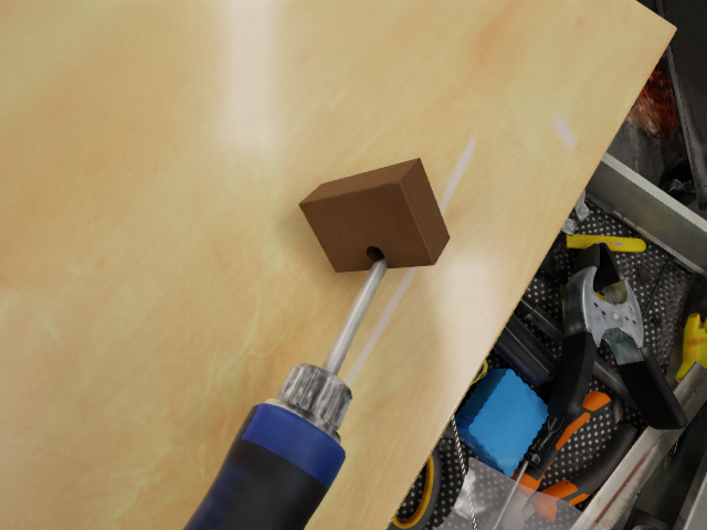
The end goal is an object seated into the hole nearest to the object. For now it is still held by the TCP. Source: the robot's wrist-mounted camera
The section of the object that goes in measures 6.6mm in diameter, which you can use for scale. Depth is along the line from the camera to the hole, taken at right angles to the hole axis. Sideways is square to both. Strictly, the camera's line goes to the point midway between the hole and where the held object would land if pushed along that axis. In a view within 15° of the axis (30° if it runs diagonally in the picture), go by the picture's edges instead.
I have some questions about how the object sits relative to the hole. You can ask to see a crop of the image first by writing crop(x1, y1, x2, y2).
crop(310, 210, 430, 330)
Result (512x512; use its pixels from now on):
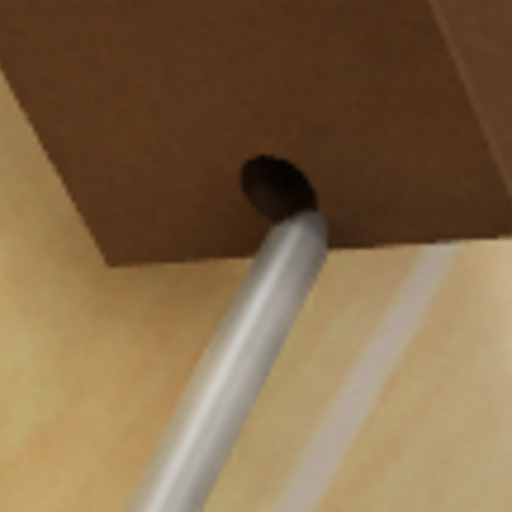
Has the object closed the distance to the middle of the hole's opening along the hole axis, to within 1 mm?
Yes
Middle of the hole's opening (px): (277, 190)
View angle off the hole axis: 46°
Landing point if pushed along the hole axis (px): (315, 214)
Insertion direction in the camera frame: [0.47, -0.59, 0.65]
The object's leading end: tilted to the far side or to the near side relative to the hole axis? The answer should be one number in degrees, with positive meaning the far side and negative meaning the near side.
-7
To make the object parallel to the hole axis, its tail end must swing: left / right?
Left
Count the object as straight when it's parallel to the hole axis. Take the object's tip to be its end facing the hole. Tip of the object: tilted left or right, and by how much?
Left by 7°
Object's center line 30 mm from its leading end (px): (187, 451)
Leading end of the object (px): (311, 219)
